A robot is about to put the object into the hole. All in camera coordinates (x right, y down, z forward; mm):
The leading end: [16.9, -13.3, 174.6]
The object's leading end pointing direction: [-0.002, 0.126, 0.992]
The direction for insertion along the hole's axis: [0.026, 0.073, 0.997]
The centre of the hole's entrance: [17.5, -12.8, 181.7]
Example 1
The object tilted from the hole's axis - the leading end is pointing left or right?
Left
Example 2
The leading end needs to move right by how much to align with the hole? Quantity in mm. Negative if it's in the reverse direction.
+0.4
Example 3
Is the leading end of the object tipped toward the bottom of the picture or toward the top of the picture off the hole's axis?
Down
